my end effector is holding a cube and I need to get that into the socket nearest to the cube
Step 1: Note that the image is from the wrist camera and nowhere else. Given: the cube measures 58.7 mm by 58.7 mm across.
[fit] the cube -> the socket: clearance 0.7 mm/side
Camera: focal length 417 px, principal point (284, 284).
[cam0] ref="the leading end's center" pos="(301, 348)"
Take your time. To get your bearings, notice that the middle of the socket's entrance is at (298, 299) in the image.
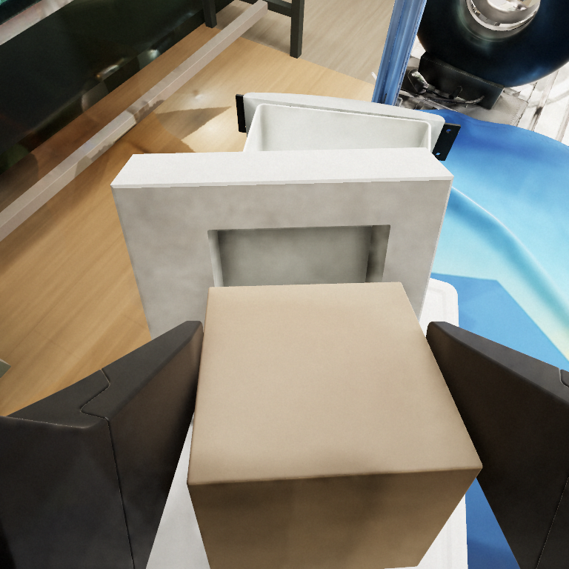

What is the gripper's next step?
Tilt the cube's back end 4° nearer to the camera, pivoting on its leading end. Move the cube 0.8 mm to the right and 8.3 mm nearer to the camera. Then push it straight in.
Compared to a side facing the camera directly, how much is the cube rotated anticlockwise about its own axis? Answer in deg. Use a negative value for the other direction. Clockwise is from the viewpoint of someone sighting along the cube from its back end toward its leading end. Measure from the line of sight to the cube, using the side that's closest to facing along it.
-8
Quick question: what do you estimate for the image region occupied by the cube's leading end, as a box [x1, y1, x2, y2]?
[208, 280, 401, 402]
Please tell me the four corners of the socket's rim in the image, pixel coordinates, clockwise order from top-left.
(207, 229), (390, 224), (370, 354), (224, 360)
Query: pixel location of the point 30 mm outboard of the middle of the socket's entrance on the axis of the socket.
(305, 359)
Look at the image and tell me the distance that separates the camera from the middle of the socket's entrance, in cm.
15.4 cm
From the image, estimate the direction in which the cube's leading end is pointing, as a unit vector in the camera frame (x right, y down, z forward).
[-0.07, -0.64, 0.77]
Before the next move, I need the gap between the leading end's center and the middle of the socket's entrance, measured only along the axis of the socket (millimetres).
16.9 mm
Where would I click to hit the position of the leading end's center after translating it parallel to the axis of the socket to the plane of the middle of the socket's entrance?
(298, 317)
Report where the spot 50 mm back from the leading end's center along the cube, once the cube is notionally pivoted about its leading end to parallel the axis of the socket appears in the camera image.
(316, 490)
